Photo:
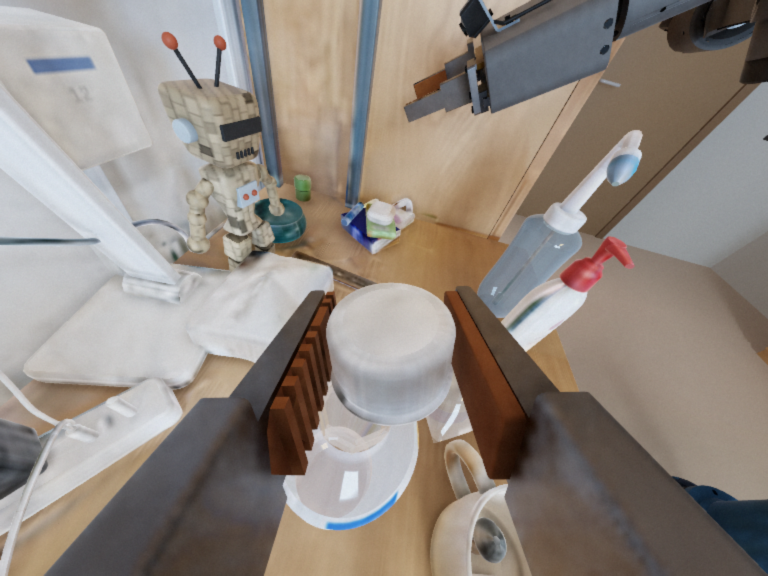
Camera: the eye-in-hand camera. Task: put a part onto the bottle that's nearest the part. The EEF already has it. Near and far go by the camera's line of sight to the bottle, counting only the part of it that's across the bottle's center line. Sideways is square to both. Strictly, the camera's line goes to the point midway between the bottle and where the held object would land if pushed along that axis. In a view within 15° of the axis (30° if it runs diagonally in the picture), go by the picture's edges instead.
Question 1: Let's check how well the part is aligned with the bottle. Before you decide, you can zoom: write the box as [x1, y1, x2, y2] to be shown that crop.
[310, 290, 540, 520]
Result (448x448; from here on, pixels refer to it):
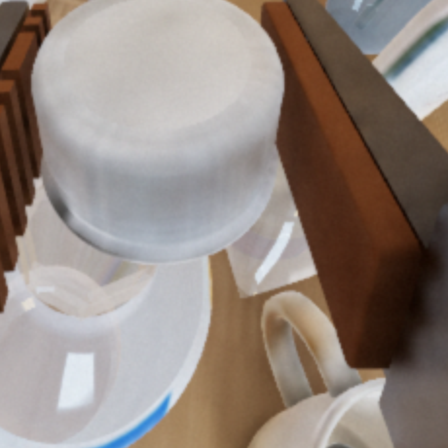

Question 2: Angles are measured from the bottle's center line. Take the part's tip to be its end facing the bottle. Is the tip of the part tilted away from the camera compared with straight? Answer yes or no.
no

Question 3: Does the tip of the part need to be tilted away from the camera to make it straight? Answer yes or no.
yes

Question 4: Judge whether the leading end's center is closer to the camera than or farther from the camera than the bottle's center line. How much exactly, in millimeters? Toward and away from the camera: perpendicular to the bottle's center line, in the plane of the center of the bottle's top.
Farther, 4.4 mm

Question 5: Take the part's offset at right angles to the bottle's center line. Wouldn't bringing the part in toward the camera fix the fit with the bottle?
Yes

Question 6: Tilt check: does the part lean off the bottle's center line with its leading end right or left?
Right

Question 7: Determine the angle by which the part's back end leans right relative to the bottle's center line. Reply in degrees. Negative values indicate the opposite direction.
-15

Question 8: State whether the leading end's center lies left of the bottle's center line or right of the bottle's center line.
Right

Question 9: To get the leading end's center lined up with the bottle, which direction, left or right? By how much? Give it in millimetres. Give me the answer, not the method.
Left, 4.6 mm
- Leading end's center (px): (157, 146)
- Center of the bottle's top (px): (95, 210)
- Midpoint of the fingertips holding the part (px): (156, 46)
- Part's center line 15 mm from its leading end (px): (156, 65)
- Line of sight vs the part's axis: 35 degrees
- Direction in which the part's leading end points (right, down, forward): [0.02, 0.80, 0.61]
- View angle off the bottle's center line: 19 degrees
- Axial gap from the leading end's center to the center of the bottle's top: 18.0 mm
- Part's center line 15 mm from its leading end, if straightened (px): (186, 86)
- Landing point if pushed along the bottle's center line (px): (133, 196)
